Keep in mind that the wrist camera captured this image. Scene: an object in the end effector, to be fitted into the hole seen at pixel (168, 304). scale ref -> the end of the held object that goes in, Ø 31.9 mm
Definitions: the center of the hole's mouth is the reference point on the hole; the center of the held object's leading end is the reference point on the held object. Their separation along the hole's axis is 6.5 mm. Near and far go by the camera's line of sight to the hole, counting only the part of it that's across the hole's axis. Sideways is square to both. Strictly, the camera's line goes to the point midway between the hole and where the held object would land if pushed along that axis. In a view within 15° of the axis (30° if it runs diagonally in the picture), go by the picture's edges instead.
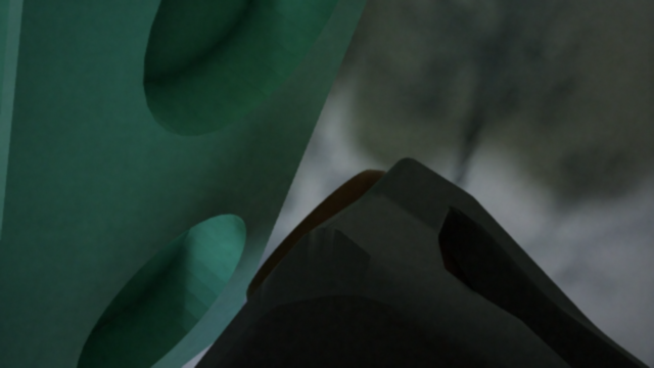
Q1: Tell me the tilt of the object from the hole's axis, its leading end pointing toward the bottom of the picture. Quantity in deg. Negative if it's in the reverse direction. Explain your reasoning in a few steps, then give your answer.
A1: Leading end at (310, 232)
10 mm back along its center line: (354, 276)
If it were straight, that would be at (358, 271)
The difference has a component of 5.9 px toward the bottom of the picture
At about 6.34 px/mm, that's 5.9 / 6.34 = 0.9 mm
Its tail end leans asin(0.9 / 10) = 5° that way, so its leading end points toward the top of the picture
Answer: -5
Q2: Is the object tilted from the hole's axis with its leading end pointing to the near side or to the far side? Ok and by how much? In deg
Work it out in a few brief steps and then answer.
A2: If it were straight, the object would be seen about 74° from end-on
It's seen about 81° from end-on
Its tail end leans 81 - 74 = 7° to the far side, so its leading end points to the near side
Answer: near side, 7 degrees
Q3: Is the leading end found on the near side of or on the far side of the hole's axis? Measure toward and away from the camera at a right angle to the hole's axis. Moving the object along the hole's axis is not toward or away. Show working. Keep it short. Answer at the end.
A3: Leading end at (310, 232), hole at (168, 304)
Gap along the axis ≈ 6.5 mm
Pushed straight in, it lands at (280, 208)
Its miss has a component of 22.5 px to the far side
Scale that way ≈ 2.15 px/mm
Offset = 22.5 / 2.15 = 10.5 mm
Answer: far side
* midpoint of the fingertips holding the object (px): (371, 254)
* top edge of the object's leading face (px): (376, 167)
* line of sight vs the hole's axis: 70 degrees
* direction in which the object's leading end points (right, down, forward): [-0.71, -0.68, 0.18]
